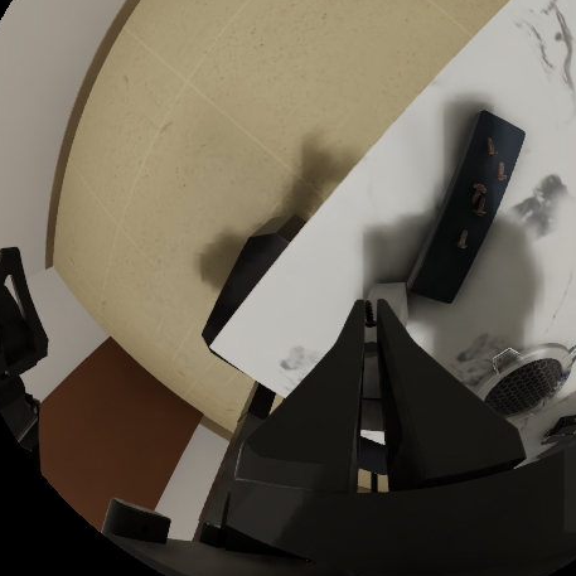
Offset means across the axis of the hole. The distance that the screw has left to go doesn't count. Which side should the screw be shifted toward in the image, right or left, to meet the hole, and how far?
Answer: Left, 2.7 mm
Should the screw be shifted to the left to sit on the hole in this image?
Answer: Yes
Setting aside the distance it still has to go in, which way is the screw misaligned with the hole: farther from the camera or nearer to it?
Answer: Nearer
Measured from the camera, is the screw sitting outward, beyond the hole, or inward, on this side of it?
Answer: Inward
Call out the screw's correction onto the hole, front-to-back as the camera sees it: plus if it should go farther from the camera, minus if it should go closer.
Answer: +7.2 mm
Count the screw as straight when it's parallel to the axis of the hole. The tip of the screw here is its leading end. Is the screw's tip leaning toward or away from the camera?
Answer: It's leaning toward the camera.
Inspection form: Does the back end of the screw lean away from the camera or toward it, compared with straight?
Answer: The back end leans 20° away from the camera.
